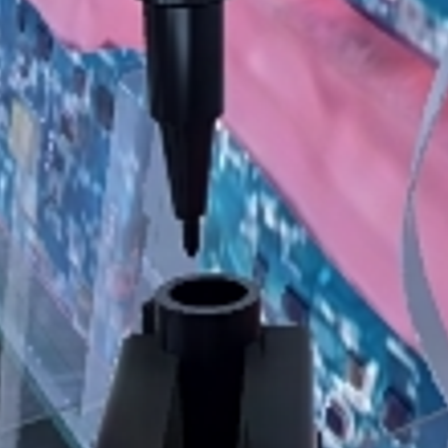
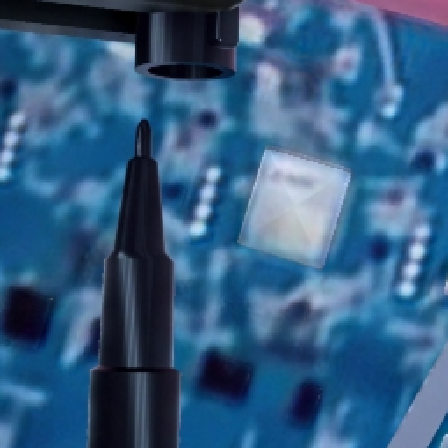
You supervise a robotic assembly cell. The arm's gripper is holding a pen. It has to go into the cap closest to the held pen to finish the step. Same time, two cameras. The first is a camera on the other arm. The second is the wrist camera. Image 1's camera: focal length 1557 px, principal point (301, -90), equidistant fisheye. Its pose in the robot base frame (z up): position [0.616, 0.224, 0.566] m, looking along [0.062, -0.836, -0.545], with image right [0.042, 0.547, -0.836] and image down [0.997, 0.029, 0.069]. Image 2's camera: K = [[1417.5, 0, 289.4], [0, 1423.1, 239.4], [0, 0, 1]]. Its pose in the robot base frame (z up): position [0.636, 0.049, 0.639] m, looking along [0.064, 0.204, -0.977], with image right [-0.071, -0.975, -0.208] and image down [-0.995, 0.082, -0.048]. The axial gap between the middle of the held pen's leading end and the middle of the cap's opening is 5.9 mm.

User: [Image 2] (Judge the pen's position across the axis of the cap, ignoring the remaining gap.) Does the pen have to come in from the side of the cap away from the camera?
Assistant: No
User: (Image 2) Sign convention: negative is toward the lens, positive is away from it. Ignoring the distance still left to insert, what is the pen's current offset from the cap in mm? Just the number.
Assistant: -2
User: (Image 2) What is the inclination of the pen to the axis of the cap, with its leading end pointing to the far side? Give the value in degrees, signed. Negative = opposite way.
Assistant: 0
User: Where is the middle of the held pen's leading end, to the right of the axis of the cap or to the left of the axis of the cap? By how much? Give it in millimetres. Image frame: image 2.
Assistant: left, 4 mm
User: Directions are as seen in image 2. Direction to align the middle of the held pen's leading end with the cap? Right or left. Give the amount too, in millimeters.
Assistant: right, 4 mm
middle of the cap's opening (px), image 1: (208, 293)
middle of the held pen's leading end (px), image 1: (191, 257)
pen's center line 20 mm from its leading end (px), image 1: (185, 60)
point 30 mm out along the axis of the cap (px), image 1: (198, 7)
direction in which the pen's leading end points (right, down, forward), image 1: [0.01, 0.99, 0.15]
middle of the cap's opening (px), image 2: (184, 70)
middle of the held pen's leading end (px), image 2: (144, 119)
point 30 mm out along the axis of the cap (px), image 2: (173, 349)
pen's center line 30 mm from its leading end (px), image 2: (134, 405)
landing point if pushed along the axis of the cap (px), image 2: (146, 64)
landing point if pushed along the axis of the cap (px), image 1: (194, 311)
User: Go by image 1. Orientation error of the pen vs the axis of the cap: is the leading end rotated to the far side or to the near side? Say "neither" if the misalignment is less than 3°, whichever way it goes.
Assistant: neither
